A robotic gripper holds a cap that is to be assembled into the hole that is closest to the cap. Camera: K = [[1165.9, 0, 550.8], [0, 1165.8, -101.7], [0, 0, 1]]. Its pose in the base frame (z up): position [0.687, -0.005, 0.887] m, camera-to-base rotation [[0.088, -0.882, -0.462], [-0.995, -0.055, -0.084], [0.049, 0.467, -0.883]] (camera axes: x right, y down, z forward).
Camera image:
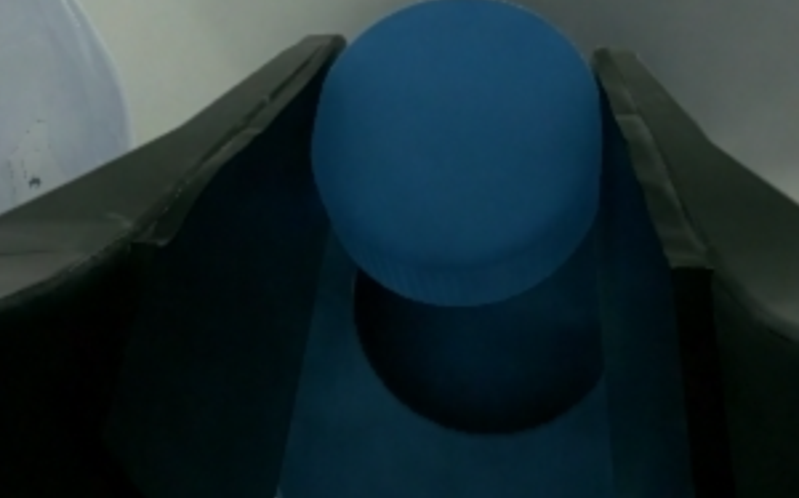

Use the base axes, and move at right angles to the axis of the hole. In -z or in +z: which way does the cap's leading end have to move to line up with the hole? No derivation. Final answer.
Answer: +z
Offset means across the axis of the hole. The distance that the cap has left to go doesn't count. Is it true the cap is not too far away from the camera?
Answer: No
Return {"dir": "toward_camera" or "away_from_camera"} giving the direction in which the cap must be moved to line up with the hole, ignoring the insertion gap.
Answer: {"dir": "toward_camera"}
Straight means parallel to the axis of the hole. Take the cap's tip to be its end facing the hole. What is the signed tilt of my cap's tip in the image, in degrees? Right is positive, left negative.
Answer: 8°
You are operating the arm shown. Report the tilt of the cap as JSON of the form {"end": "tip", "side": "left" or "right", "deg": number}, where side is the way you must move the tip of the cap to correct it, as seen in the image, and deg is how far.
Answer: {"end": "tip", "side": "left", "deg": 8}
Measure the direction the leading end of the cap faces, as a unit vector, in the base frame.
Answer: [-0.88, -0.12, -0.45]
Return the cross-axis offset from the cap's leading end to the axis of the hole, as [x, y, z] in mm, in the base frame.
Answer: [-3.2, -5.3, 5.6]
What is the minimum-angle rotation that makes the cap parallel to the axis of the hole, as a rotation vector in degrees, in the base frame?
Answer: [4, -2, -7]
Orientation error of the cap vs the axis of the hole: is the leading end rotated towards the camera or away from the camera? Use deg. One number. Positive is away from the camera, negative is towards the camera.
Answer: 0
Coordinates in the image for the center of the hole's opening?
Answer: (491, 284)
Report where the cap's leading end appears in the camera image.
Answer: (465, 164)
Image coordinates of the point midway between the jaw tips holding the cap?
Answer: (466, 24)
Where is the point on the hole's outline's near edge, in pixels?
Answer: (461, 431)
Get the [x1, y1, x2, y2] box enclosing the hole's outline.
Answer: [352, 153, 627, 434]
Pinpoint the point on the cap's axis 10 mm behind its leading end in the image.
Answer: (457, 128)
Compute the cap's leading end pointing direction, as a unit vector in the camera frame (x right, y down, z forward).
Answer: [0.02, 0.58, 0.82]
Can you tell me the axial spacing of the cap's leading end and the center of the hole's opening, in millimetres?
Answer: 26.6 mm
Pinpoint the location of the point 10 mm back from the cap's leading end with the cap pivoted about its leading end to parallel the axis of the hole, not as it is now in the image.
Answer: (470, 131)
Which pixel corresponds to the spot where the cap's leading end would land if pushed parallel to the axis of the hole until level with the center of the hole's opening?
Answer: (453, 234)
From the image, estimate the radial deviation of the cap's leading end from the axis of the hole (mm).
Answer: 8.3 mm
